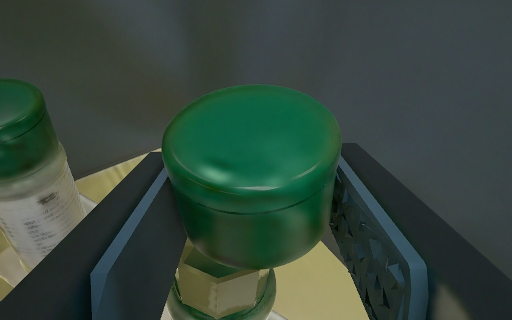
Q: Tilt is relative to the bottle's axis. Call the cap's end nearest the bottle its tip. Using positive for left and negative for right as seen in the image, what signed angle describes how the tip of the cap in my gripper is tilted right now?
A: -6.8°

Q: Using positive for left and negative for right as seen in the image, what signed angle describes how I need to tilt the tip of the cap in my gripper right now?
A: 6.8°

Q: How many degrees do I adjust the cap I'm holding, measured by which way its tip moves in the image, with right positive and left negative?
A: -6.8°

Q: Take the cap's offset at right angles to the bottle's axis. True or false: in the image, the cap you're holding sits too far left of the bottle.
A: False

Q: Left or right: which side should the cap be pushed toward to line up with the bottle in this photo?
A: left

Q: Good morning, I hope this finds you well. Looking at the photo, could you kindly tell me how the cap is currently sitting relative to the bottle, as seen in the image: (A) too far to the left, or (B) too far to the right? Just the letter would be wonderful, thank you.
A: B

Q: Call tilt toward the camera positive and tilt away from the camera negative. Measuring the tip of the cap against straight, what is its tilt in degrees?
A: +1.8°

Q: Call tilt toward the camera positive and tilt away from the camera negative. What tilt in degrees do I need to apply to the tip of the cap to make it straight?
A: -1.8°

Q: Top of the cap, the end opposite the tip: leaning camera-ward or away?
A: Away

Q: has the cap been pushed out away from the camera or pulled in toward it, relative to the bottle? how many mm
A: pulled in toward the camera, 3.7 mm
